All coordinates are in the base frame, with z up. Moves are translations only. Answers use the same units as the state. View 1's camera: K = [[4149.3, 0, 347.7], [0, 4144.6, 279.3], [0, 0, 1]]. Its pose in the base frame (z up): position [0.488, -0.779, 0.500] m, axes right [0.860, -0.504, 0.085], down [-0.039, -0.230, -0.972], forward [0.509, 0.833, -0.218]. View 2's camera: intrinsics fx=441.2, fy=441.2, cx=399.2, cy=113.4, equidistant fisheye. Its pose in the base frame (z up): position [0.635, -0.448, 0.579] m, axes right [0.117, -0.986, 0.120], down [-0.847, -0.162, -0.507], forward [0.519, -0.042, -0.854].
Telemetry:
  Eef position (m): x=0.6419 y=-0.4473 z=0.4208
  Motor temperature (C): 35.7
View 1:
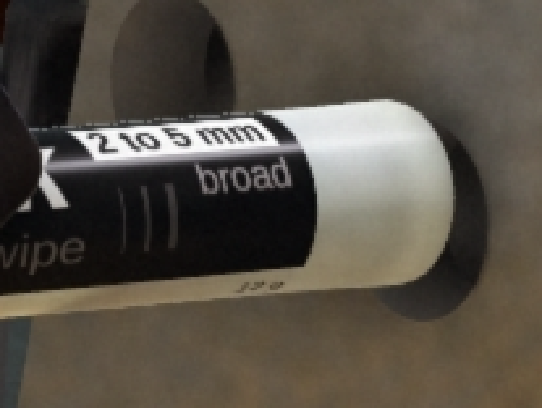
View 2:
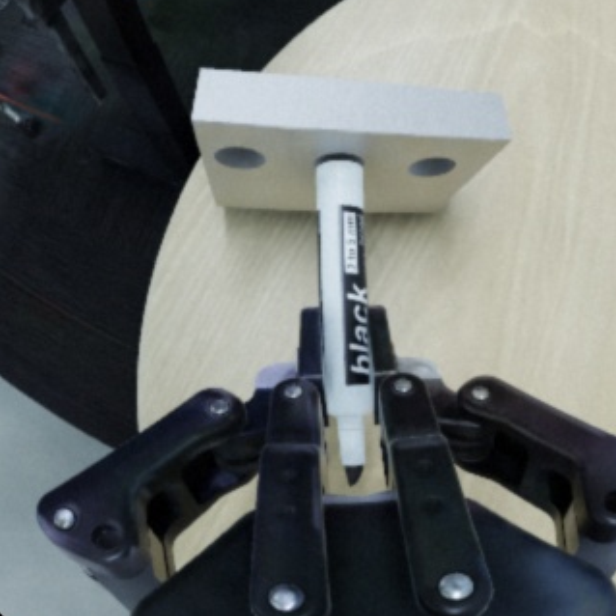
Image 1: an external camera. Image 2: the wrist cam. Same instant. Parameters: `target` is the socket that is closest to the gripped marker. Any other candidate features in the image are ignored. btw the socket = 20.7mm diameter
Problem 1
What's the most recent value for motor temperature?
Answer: 35.7 C

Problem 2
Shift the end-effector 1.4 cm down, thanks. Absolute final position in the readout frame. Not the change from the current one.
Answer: x=0.6419 y=-0.4473 z=0.4068
